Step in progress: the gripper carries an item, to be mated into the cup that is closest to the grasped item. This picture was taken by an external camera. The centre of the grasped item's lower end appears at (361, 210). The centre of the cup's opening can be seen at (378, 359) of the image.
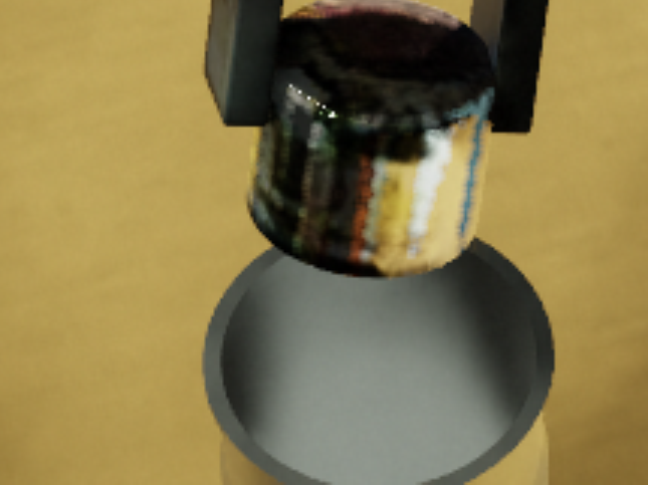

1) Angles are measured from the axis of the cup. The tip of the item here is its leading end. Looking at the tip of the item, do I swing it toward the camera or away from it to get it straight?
Away
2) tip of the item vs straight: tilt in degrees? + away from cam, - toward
-17.6°
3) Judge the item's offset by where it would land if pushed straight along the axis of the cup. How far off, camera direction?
6 mm too far from the camera.
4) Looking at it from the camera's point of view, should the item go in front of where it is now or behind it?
front
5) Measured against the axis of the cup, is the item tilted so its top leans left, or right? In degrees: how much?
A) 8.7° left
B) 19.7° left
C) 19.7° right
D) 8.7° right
D
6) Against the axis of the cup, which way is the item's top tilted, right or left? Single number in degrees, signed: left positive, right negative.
-8.7
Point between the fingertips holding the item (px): (366, 111)
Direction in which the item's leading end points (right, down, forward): [-0.11, 0.85, 0.52]
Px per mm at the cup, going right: 6.1
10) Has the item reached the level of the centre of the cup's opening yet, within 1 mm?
No
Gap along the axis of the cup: 33 mm
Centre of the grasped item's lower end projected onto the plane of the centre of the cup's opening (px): (368, 328)
